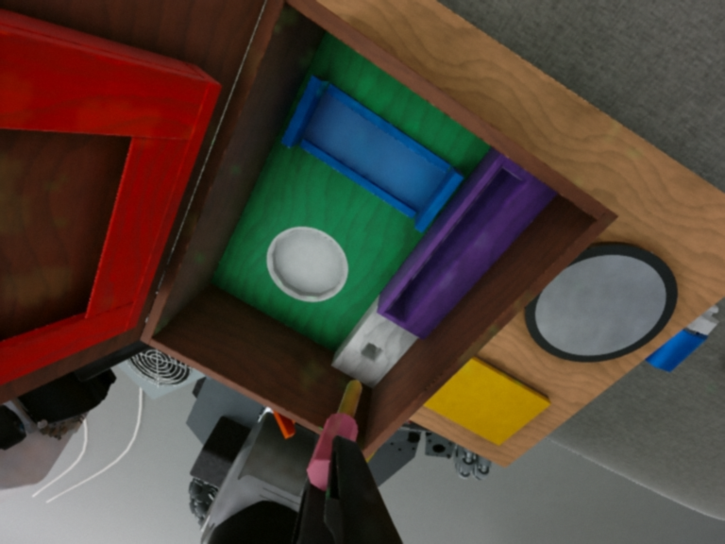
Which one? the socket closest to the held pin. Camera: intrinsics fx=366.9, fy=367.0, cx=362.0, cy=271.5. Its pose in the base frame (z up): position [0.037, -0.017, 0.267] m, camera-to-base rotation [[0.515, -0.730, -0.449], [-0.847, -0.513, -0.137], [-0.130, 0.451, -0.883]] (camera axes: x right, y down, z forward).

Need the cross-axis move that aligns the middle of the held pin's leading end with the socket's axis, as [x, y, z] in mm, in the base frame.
[1.9, -4.2, 0.0]
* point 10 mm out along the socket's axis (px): [369, 366]
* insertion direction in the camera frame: [0.13, -0.45, 0.88]

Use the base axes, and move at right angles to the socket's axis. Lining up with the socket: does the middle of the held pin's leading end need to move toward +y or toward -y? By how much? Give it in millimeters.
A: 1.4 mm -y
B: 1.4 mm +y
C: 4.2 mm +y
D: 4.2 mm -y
D
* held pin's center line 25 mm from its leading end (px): [344, 419]

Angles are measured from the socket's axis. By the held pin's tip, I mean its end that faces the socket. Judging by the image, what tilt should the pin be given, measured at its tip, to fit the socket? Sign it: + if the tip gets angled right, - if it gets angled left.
-3°

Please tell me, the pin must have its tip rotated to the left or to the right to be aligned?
To the left.
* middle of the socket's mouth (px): [371, 352]

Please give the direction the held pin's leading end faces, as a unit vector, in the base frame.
[-0.18, -0.14, -0.97]
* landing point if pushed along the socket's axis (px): [362, 350]
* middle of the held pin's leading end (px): [356, 383]

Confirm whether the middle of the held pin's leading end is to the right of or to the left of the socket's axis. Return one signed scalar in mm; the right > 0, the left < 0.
-4.6

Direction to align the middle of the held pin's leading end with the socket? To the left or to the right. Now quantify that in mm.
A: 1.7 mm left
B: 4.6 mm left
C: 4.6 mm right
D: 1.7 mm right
C

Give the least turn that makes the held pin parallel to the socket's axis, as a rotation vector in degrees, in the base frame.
[8, -10, 0]

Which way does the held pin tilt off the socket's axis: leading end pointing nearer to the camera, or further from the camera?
further
